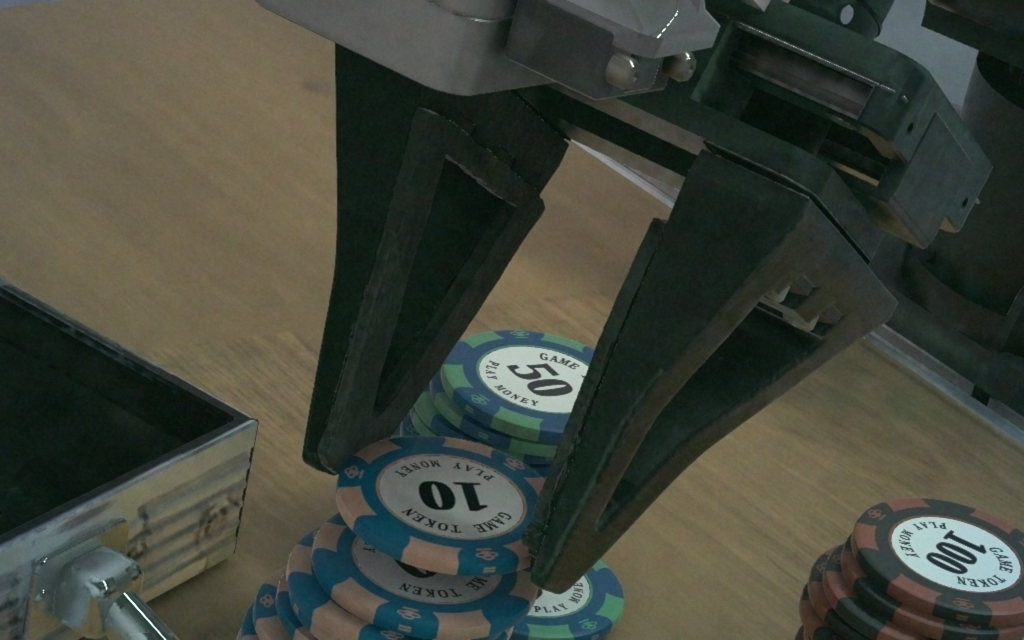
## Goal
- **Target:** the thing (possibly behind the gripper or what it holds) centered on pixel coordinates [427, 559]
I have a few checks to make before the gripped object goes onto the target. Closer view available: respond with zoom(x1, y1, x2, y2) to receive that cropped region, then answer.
zoom(260, 150, 750, 640)
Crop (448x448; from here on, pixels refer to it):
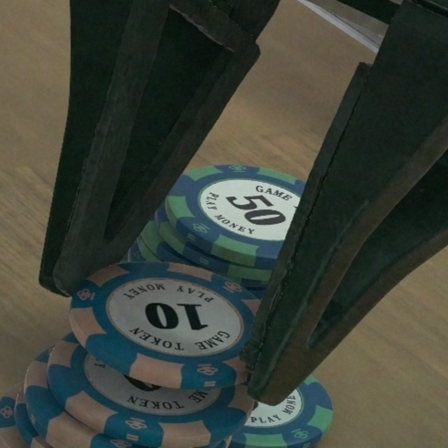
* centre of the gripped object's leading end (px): (172, 330)
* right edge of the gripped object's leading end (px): (274, 352)
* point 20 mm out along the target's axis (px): (172, 285)
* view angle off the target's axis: 58°
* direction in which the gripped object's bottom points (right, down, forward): [-0.18, 0.86, 0.48]
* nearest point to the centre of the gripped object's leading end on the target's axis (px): (161, 338)
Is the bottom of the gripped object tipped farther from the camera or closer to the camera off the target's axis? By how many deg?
farther, 1°
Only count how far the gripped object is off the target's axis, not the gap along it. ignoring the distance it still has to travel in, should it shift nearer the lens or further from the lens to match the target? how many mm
nearer the lens, 3 mm
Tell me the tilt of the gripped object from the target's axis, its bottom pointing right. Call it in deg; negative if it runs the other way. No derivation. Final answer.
+1
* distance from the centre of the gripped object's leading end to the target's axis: 4 mm
